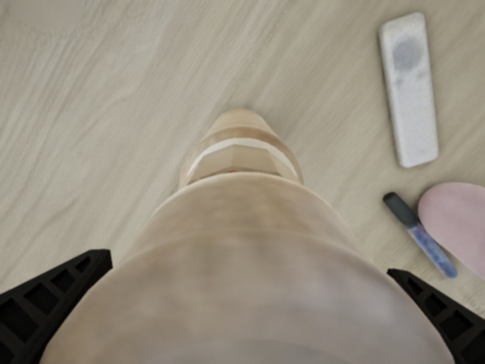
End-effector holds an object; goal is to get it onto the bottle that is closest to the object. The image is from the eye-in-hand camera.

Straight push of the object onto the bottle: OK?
Yes. It's lined up and straight, so push it straight on.
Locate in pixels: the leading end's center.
[245, 276]
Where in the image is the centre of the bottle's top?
[241, 245]
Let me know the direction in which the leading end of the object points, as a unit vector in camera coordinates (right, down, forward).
[0.00, -0.30, 0.95]
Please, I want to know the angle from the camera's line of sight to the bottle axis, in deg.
30.6
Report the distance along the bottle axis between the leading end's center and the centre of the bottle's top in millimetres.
17.3 mm
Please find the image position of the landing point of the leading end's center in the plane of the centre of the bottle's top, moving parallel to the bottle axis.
[243, 245]
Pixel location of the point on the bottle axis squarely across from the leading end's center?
[241, 275]
